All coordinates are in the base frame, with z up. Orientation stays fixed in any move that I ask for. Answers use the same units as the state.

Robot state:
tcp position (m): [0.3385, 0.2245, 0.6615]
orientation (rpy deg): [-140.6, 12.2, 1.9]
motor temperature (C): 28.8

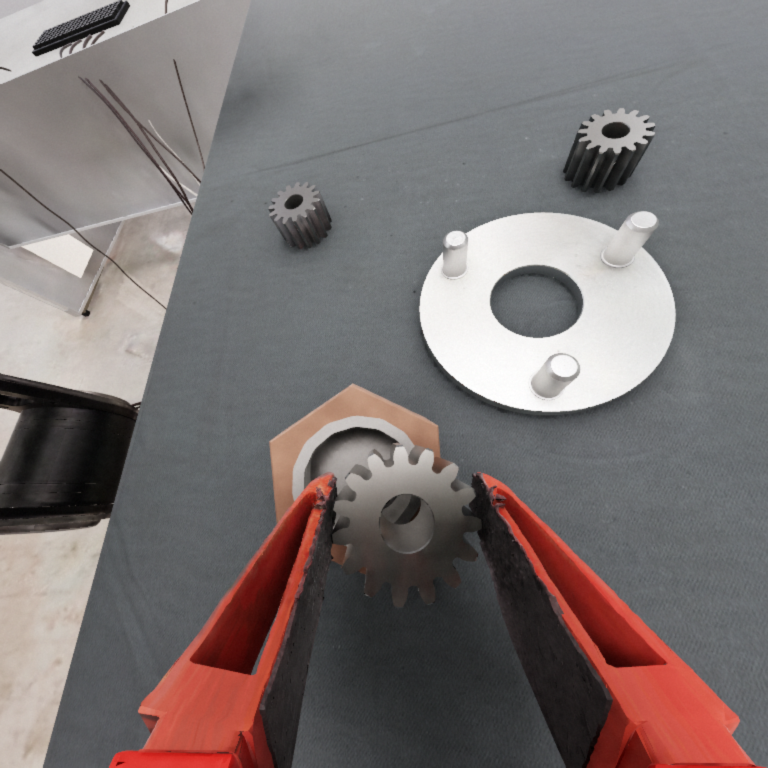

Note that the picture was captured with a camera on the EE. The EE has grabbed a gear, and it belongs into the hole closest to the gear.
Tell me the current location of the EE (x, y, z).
[0.3385, 0.2245, 0.6615]
